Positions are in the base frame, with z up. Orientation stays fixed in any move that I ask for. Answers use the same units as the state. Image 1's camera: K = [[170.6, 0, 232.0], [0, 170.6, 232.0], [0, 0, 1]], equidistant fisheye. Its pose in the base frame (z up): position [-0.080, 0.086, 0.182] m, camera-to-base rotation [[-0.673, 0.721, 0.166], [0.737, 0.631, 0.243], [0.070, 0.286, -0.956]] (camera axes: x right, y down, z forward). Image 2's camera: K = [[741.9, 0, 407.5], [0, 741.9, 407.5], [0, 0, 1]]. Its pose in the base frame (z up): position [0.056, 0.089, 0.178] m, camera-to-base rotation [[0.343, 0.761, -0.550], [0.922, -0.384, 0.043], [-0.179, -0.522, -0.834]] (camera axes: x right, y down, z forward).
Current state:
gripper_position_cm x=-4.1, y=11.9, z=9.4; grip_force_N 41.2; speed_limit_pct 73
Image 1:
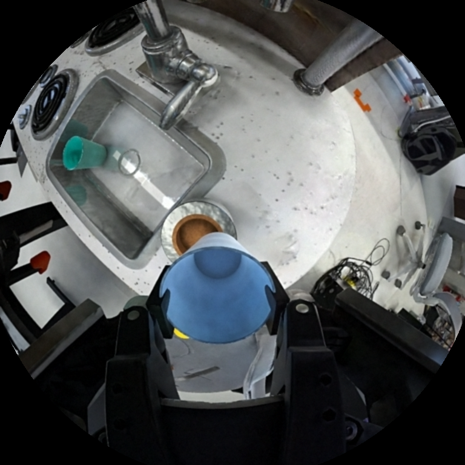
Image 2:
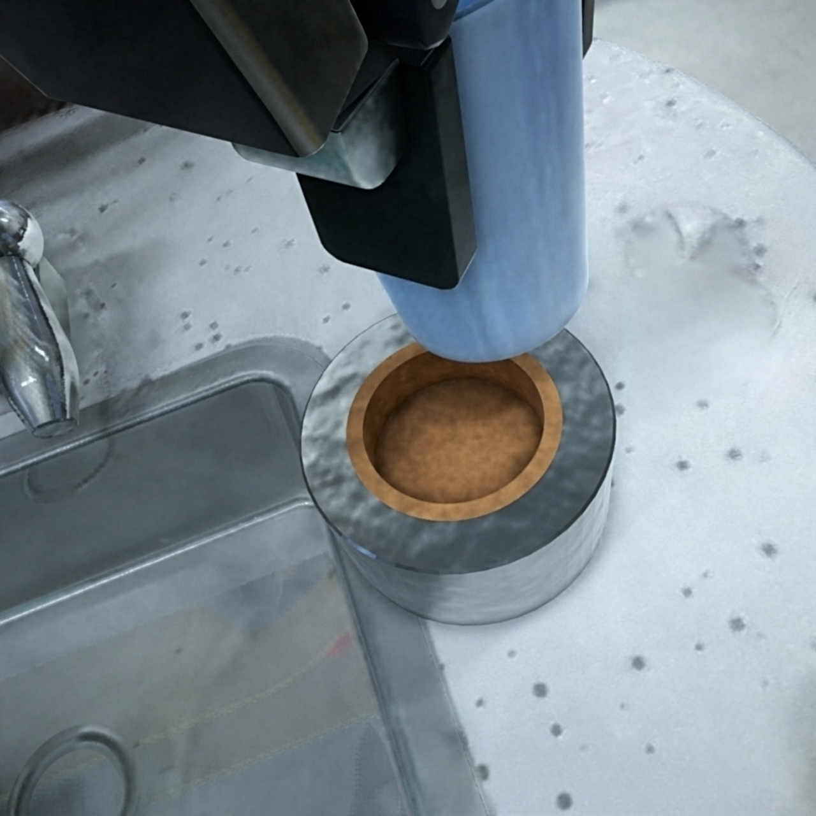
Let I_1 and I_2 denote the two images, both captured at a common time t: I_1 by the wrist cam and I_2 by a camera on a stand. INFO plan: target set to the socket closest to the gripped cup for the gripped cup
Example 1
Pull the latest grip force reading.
41.2 N
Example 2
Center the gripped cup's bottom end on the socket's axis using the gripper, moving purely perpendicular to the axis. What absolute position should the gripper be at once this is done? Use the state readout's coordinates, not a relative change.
x=-3.2, y=10.3, z=9.4
